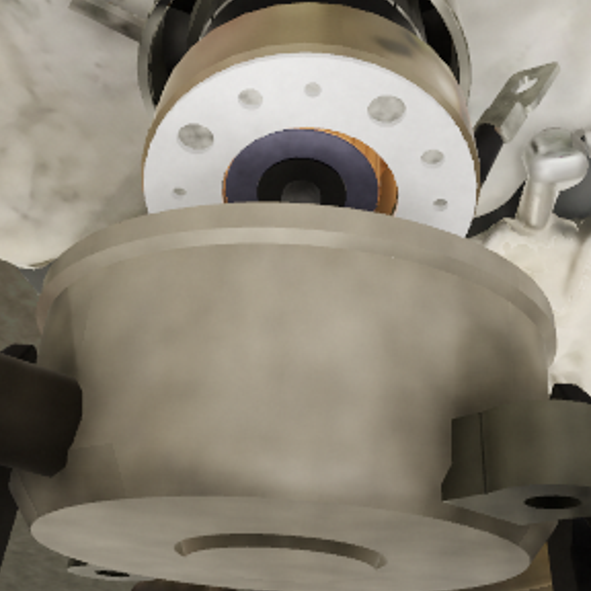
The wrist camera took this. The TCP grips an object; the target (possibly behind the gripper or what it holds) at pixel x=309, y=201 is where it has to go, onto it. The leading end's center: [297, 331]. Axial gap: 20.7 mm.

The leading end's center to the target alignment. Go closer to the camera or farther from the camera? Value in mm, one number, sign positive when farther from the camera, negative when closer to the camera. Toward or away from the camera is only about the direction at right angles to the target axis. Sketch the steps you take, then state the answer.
Leading end at [297, 331], target at [309, 201]
Gap along the axis ≈ 20.7 mm
Pushed straight on, it lands at [306, 228]
Its miss has a component of 26.7 px farther from the camera
Scale that way ≈ 4.78 px/mm
Offset = 26.7 / 4.78 = 5.6 mm
So: -5.6

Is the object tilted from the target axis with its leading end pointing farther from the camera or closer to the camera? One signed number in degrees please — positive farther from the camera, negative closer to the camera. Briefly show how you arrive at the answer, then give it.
If it were straight, the object would be seen about 50° from end-on
It's seen about 68° from end-on
Its back end leans 68 - 50 = 18° farther from the camera, so its leading end points closer to the camera
So: -18

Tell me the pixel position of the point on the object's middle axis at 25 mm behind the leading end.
[282, 536]

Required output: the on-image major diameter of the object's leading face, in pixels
511 px

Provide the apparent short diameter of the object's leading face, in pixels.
206 px

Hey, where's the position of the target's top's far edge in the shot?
[299, 316]

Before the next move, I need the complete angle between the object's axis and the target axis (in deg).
18 deg
